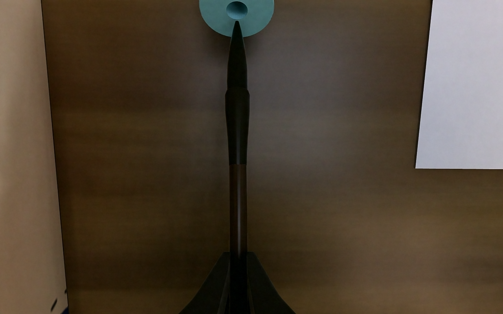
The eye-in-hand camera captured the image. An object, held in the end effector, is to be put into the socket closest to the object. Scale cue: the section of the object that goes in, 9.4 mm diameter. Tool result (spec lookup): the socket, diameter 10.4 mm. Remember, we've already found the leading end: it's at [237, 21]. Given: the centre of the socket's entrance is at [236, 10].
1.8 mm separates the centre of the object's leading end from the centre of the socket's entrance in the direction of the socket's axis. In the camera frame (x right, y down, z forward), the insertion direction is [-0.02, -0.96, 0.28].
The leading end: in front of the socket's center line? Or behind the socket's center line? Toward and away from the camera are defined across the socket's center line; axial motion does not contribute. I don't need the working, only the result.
behind
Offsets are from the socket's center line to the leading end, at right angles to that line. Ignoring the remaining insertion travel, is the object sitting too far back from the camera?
Yes.
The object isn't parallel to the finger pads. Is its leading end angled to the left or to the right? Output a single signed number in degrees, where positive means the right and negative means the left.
0
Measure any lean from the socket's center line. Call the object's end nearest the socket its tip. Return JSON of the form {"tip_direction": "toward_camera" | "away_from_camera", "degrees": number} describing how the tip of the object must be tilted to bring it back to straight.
{"tip_direction": "away_from_camera", "degrees": 5}
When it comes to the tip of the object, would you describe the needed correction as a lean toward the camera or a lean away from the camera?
Away
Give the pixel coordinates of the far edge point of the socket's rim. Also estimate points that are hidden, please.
[237, 19]
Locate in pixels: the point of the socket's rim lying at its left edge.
[226, 10]
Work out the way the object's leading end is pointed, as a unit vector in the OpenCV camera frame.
[-0.02, -0.98, 0.19]
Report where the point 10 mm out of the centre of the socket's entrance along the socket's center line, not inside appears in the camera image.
[237, 27]
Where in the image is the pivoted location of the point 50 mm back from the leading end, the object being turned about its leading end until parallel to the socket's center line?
[237, 112]
